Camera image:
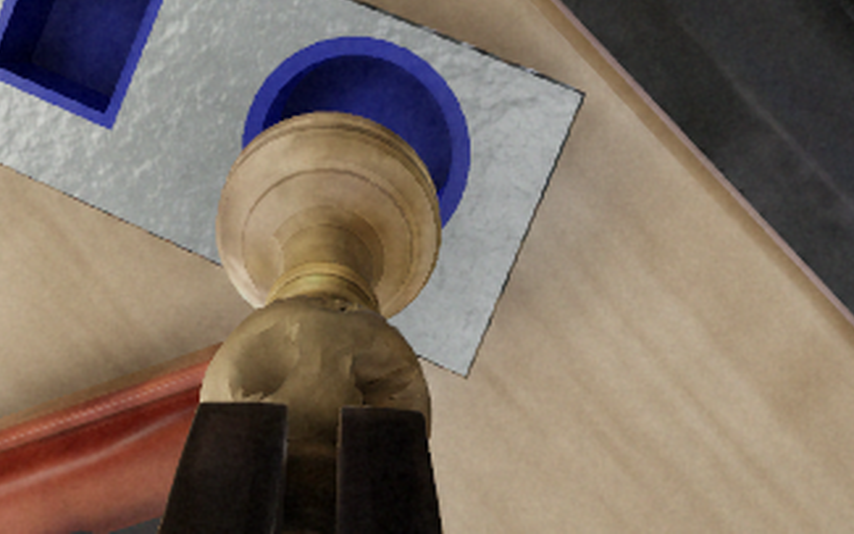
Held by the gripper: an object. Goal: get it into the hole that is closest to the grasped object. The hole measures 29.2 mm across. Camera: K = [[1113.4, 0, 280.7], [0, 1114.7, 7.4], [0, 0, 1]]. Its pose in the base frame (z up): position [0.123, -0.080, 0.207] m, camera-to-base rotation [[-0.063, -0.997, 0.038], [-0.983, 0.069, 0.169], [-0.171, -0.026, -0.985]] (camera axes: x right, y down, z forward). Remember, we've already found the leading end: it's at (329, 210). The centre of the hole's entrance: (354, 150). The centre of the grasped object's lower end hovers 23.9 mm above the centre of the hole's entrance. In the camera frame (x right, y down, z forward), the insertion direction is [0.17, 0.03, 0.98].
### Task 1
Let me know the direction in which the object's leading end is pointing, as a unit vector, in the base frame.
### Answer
[0.30, 0.08, -0.95]
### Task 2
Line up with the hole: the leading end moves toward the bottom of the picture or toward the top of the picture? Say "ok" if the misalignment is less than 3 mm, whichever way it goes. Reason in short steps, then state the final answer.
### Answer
Leading end at (329, 210), hole at (354, 150)
Gap along the axis ≈ 23.9 mm
Pushed straight in, it lands at (349, 186)
Its miss has a component of 35.9 px toward the bottom of the picture
Scale that way ≈ 6.63 px/mm
Offset = 35.9 / 6.63 = 5.4 mm
Answer: Up
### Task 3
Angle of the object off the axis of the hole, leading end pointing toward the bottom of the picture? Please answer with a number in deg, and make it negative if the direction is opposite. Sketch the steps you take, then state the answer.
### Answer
Leading end at (329, 210)
50 mm back along its center line: (316, 464)
If it were straight, that would be at (254, 299)
The difference has a component of 170.7 px toward the bottom of the picture
At about 11.64 px/mm, that's 170.7 / 11.64 = 14.7 mm
Its tail end leans asin(14.7 / 50) = 17° that way, so its leading end points toward the top of the picture
Answer: -17
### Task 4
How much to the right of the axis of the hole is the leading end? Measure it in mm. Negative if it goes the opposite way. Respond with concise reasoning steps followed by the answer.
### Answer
Leading end at (329, 210), hole at (354, 150)
Gap along the axis ≈ 23.9 mm
Pushed straight in, it lands at (349, 186)
Its miss has a component of 5.0 px left
Scale that way ≈ 6.57 px/mm
Offset = 5.0 / 6.57 = 0.8 mm
Answer: -0.8
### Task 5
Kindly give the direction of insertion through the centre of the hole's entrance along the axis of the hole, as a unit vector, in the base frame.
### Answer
[0.00, 0.00, -1.00]
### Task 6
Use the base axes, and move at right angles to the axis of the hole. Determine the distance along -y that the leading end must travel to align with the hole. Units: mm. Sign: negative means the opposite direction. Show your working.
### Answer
Move right ≈ 0.8 mm, along [-0.06, -1.00, 0.00]
Move toward the bottom of the picture ≈ -5.4 mm, along [-1.00, 0.06, 0.00]
y: 0.8 × -1.0 + -5.4 × 0.06 = -1.1 mm
Answer: 1.1
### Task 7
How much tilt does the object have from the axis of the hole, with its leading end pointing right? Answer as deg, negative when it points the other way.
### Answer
-6
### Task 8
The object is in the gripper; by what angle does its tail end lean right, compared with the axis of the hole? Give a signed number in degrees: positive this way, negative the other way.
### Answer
6
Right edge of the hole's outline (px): (452, 152)
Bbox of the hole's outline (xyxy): [259, 54, 451, 247]
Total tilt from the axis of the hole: 18°
